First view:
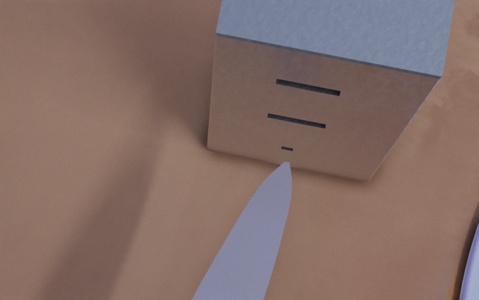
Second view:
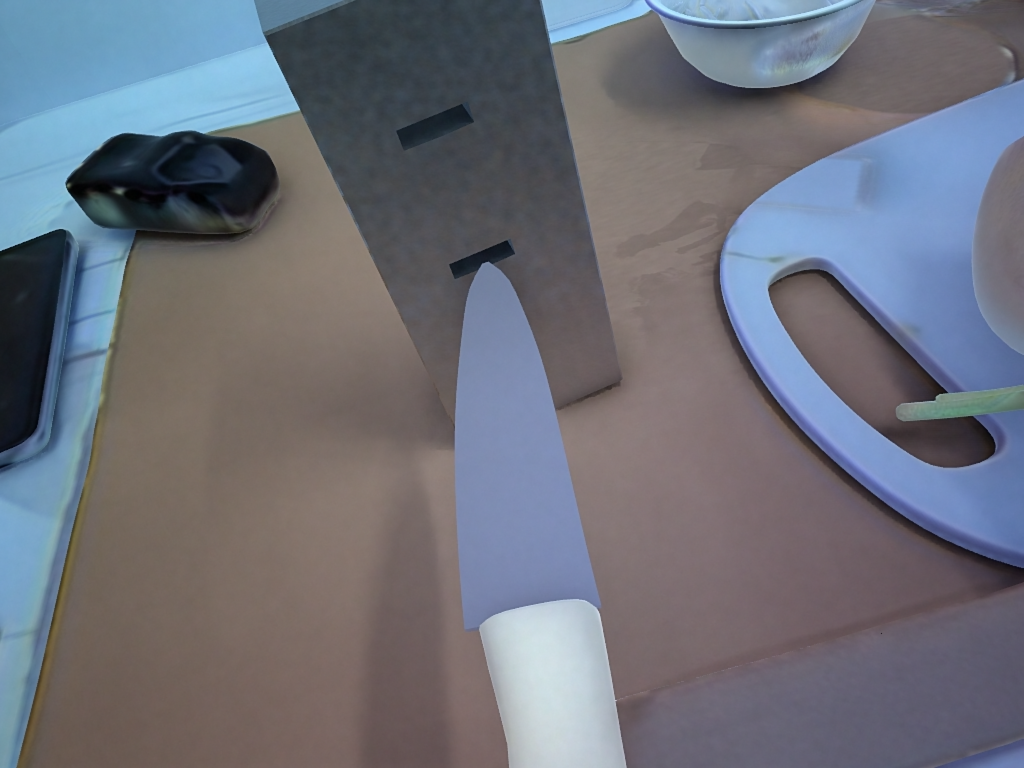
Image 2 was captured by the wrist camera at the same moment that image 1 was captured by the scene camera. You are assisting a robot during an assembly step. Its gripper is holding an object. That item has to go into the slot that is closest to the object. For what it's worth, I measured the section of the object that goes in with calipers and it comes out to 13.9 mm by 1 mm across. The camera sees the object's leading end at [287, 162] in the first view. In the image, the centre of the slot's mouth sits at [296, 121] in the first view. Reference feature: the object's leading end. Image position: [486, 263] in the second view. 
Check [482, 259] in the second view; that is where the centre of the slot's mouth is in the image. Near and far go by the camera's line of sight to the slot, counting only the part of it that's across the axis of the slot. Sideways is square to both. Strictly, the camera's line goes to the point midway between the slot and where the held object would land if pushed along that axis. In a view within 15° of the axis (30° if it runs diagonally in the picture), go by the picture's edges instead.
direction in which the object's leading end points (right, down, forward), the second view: [-0.10, -0.68, 0.72]
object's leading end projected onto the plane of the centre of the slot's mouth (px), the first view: [296, 113]
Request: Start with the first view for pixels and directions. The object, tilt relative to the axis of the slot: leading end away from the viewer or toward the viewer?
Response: away
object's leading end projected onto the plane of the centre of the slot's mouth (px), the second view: [469, 232]
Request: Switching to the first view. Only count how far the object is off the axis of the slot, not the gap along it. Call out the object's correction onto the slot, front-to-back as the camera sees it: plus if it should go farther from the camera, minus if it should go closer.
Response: +10 mm
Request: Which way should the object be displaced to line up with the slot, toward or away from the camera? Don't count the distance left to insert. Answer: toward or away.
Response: away
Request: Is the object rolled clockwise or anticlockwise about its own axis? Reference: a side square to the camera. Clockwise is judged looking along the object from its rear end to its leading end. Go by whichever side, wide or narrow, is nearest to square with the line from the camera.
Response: clockwise
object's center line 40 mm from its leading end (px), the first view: [236, 282]
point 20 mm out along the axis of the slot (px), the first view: [285, 182]
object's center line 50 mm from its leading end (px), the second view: [504, 399]
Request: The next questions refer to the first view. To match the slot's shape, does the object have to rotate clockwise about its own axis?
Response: no
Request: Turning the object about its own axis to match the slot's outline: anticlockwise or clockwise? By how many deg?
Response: anticlockwise, 9°
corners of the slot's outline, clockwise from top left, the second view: [448, 264], [510, 238], [515, 254], [454, 279]
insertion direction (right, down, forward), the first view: [0.19, -0.96, 0.21]
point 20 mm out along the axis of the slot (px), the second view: [504, 300]
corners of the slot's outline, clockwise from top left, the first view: [268, 113], [326, 124], [324, 128], [267, 117]
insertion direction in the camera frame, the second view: [-0.31, -0.65, 0.69]
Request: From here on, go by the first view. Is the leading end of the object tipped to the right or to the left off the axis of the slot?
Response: right
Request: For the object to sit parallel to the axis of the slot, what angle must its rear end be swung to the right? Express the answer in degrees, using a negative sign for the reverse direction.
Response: 12
